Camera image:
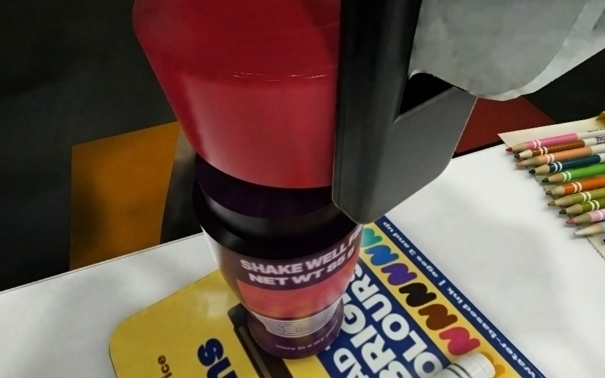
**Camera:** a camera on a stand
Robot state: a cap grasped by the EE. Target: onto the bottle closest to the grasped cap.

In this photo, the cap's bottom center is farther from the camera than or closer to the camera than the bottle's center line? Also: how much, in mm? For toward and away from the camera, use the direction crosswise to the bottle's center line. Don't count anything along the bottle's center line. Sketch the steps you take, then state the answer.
Bottom at [306, 89], bottle at [278, 152]
Gap along the axis ≈ 21.6 mm
Pushed straight on, it lands at [308, 167]
Its miss has a component of 16.5 px closer to the camera
Scale that way ≈ 2.8 px/mm
Offset = 16.5 / 2.8 = 5.9 mm
=> Closer, 5.9 mm
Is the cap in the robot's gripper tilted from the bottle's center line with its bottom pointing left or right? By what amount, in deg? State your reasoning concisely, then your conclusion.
Bottom at [306, 89]
10 mm back along its center line: [302, 41]
If it were straight, that would be at [305, 38]
The difference has a component of 4.0 px left
At about 5.75 px/mm, that's 4.0 / 5.75 = 0.7 mm
Its top leans asin(0.7 / 10) = 4° that way, so its bottom points right
=> Right, 4°
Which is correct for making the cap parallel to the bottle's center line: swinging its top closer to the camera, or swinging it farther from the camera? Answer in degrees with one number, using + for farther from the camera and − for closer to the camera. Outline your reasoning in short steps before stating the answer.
If it were straight, the cap would be seen about 57° from end-on
It's seen about 53° from end-on
Its top leans 57 - 53 = 4° closer to the camera, so its bottom points farther from the camera
=> 4
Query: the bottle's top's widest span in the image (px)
167 px
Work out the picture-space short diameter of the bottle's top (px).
116 px
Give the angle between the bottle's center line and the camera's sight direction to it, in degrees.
47°
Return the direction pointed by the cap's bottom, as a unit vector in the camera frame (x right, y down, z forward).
[0.06, 0.55, 0.83]
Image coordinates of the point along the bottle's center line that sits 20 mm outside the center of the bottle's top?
[271, 81]
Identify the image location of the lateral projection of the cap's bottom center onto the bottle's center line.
[270, 74]
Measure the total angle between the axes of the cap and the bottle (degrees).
5°
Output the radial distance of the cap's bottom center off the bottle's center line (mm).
9.3 mm
